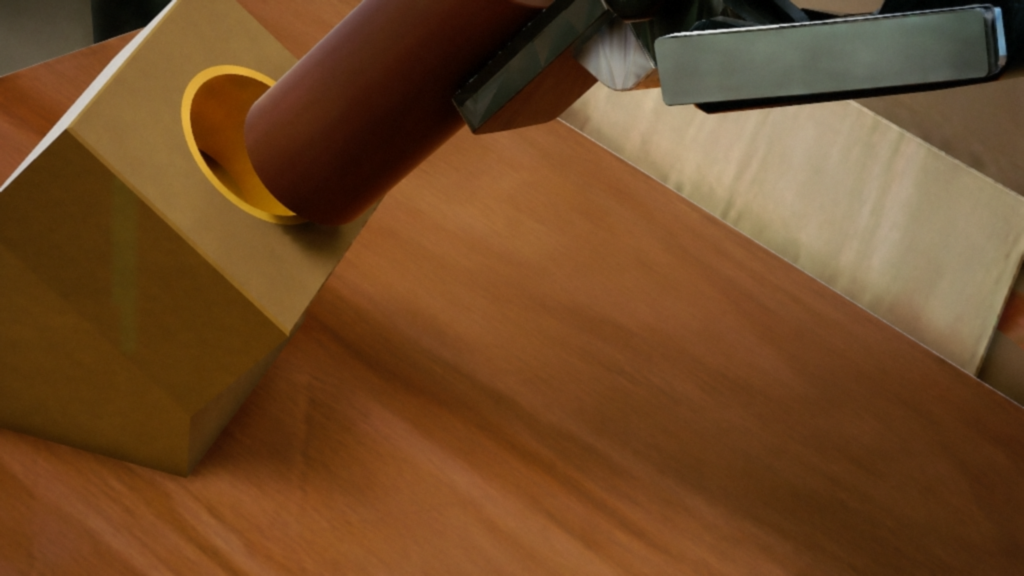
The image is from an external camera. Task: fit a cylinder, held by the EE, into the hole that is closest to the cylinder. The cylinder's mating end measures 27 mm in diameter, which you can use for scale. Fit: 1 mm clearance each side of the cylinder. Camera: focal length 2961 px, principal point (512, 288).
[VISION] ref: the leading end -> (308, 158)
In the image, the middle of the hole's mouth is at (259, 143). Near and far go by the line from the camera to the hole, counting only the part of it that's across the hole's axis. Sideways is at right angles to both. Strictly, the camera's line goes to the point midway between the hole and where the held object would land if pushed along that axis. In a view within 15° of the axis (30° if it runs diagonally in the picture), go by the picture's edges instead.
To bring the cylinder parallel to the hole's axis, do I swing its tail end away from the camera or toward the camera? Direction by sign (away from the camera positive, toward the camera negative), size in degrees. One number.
1
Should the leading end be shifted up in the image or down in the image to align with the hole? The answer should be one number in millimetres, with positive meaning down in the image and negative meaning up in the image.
-7.6
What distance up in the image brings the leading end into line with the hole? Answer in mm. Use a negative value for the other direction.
7.6
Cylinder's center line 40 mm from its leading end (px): (443, 37)
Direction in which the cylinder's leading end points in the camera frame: [-0.61, 0.48, 0.64]
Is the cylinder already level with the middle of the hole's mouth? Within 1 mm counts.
No
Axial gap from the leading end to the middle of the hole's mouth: 6.7 mm
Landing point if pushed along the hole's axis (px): (286, 178)
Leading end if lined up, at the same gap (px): (281, 124)
